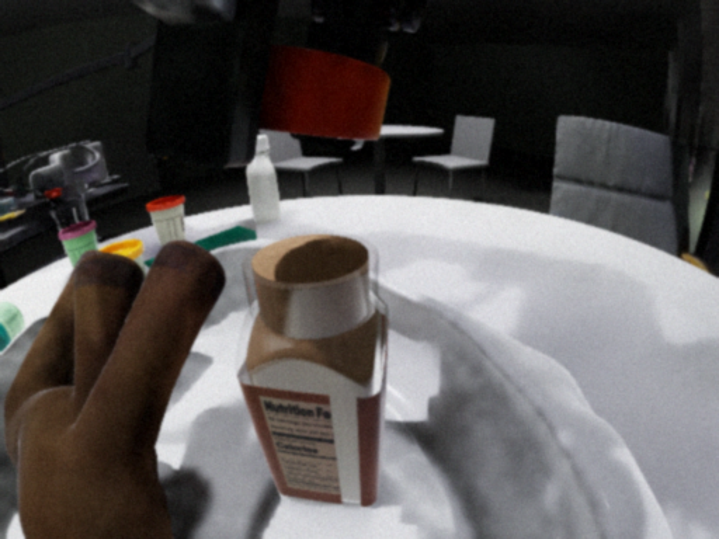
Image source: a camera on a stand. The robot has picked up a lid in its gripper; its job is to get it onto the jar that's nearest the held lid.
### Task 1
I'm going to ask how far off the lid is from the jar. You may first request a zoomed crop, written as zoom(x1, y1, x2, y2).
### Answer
zoom(80, 0, 470, 390)
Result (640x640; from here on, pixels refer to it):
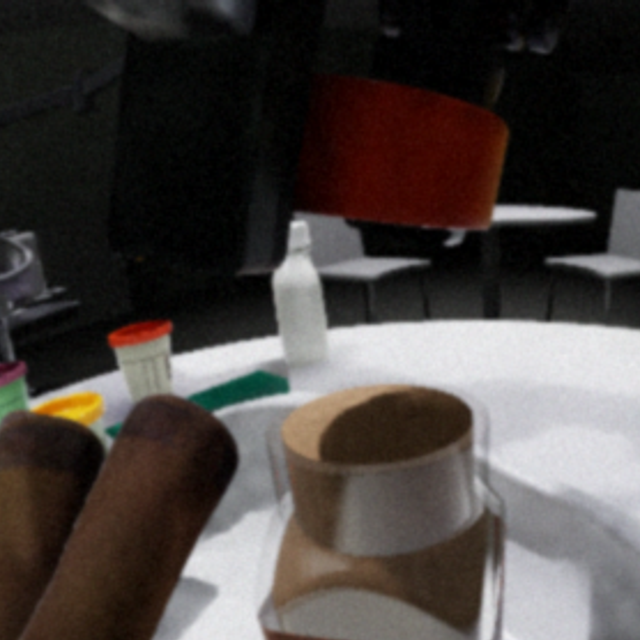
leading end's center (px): (335, 202)
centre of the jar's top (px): (376, 417)
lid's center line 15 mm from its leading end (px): (353, 99)
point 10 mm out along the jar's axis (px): (371, 360)
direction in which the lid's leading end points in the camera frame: [-0.19, 0.88, 0.43]
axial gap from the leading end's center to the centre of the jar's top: 35.8 mm
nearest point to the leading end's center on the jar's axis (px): (360, 199)
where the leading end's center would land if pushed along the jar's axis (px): (355, 434)

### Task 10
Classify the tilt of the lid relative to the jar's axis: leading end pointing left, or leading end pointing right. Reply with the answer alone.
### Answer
left

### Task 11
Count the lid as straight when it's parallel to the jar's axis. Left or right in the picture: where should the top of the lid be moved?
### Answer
Left

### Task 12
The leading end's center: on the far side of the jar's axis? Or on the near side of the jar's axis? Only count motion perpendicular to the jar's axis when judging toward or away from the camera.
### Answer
near side

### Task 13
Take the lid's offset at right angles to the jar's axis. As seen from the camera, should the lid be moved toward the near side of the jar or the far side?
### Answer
far

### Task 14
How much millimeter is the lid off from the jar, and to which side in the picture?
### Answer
3.6 mm to the left
